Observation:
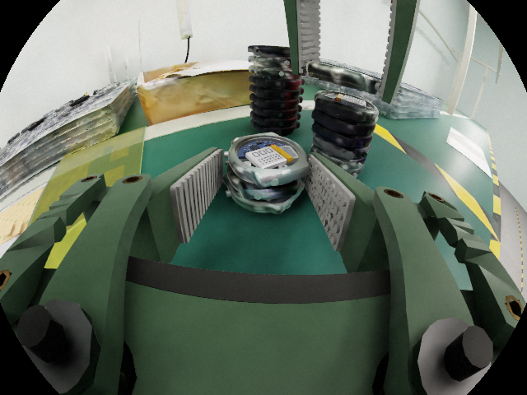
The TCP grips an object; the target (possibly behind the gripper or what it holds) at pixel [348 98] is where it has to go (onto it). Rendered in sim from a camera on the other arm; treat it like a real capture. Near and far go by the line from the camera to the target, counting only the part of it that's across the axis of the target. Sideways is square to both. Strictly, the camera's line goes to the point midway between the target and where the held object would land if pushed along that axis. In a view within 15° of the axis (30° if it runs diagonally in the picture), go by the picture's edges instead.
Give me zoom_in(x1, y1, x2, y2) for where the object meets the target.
zoom_in(230, 30, 380, 180)
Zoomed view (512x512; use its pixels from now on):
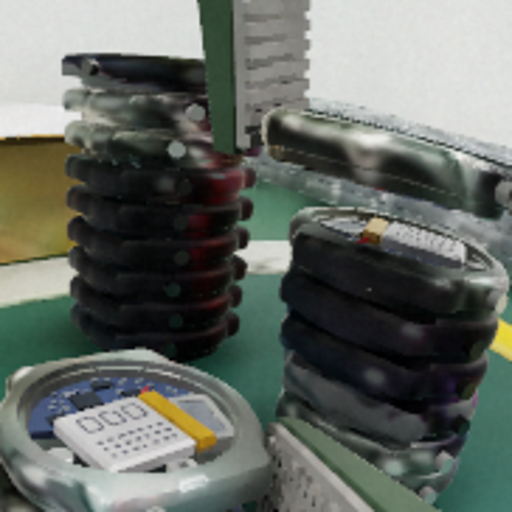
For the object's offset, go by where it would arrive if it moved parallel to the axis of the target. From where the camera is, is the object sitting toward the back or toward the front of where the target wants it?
front
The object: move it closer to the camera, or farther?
Farther
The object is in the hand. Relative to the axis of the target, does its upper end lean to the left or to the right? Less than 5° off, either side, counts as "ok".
ok
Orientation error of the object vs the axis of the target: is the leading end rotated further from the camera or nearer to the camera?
Nearer
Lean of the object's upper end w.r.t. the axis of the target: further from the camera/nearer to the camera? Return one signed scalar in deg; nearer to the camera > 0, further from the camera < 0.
-4
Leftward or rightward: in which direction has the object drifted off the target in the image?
Leftward
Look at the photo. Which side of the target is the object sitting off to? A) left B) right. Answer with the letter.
A
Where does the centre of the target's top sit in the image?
[404, 235]
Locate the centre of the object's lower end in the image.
[383, 184]
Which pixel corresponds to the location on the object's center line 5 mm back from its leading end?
[389, 158]
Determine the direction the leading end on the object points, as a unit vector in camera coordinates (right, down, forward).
[-0.10, 0.76, 0.65]
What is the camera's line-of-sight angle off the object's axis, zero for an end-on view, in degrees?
87°
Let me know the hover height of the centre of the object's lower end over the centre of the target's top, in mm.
10.8 mm
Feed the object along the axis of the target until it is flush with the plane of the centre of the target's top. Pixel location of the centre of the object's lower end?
[372, 239]
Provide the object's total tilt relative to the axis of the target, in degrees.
5°
